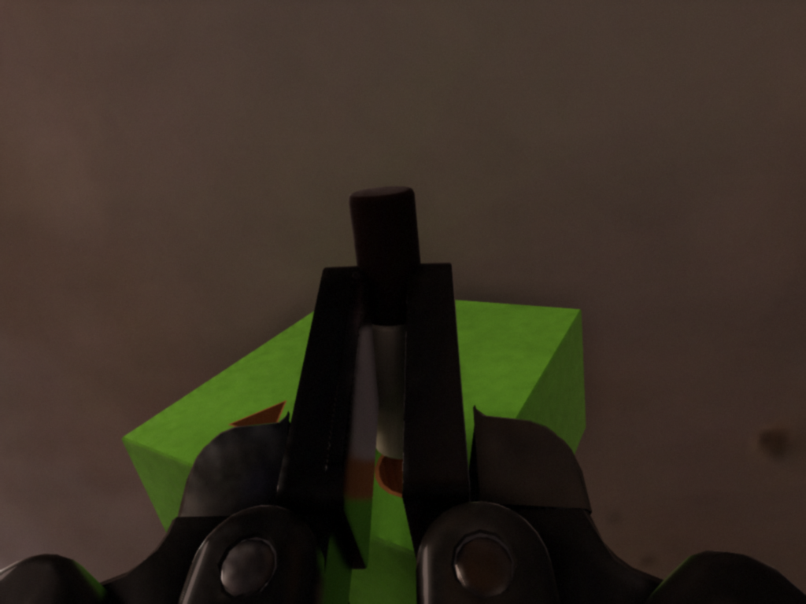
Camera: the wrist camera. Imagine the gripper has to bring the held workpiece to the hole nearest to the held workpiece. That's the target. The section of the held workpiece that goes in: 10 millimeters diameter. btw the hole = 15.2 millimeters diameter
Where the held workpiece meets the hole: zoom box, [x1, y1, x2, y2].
[270, 210, 630, 570]
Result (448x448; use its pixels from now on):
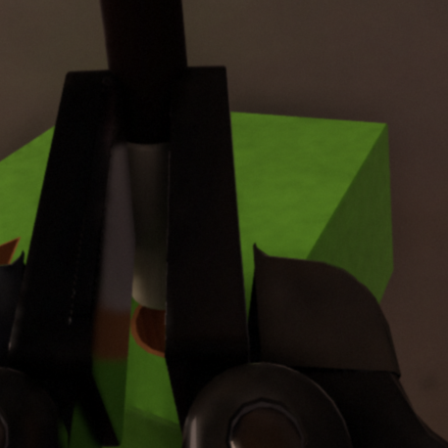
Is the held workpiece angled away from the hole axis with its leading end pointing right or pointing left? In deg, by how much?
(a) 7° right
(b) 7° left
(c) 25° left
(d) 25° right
b
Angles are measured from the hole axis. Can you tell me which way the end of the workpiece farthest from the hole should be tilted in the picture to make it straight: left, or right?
Left
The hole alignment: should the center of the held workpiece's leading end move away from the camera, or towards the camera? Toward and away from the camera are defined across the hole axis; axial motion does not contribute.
Away
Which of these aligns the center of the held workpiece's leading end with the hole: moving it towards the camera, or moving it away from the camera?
Away
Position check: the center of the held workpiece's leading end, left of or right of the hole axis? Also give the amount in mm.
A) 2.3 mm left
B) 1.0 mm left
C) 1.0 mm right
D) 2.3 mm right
A
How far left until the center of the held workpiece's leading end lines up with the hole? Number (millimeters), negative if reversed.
-2.3
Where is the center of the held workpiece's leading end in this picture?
(164, 289)
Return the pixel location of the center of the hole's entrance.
(185, 316)
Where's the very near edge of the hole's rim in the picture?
(194, 353)
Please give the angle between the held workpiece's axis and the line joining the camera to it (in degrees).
54°
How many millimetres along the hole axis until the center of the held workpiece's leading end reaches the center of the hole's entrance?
6.8 mm
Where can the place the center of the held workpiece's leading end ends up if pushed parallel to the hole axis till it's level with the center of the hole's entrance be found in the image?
(172, 326)
